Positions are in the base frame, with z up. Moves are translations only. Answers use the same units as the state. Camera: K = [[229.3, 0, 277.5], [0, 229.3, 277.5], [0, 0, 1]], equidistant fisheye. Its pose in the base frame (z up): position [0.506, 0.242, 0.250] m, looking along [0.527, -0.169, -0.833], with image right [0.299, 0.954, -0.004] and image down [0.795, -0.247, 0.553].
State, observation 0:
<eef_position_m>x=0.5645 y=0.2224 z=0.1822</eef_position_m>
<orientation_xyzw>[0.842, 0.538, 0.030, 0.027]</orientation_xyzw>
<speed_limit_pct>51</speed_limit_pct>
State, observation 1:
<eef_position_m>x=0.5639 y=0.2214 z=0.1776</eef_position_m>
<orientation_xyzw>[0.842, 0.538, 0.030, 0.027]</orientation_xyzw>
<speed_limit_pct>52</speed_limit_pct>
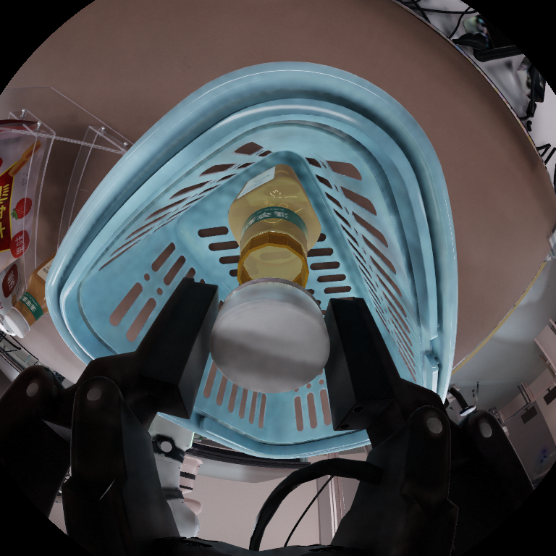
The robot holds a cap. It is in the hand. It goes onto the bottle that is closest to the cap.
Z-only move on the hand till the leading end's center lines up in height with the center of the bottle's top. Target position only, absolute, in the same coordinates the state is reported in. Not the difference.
x=0.5639 y=0.2214 z=0.1502

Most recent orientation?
[0.842, 0.538, 0.030, 0.027]
